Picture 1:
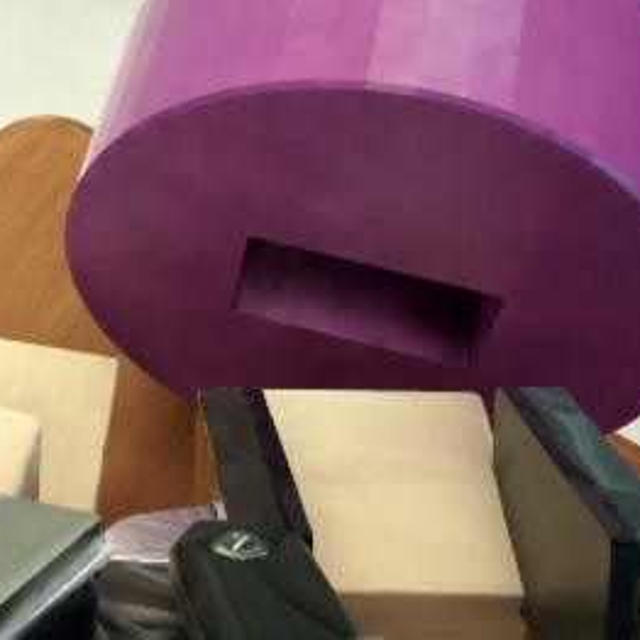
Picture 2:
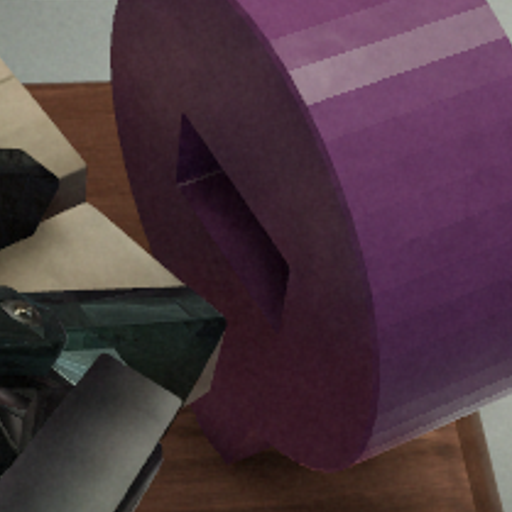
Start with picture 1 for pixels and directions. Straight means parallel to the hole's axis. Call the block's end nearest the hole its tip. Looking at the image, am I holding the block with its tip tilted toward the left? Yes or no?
Yes
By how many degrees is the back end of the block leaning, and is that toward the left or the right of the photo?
15°, toward the right.
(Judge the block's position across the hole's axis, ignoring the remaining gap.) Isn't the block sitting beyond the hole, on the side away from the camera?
Yes
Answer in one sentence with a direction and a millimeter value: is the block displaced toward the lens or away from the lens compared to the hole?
It is displaced 7.7 mm away from the lens.
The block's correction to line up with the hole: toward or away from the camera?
Toward
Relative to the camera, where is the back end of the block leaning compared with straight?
Toward the camera
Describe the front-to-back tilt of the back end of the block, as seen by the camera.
Leaning toward the camera
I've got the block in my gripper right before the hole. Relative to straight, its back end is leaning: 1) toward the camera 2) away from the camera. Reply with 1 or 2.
1
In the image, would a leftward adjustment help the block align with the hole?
Yes
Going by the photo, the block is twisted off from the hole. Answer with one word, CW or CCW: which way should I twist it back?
CW
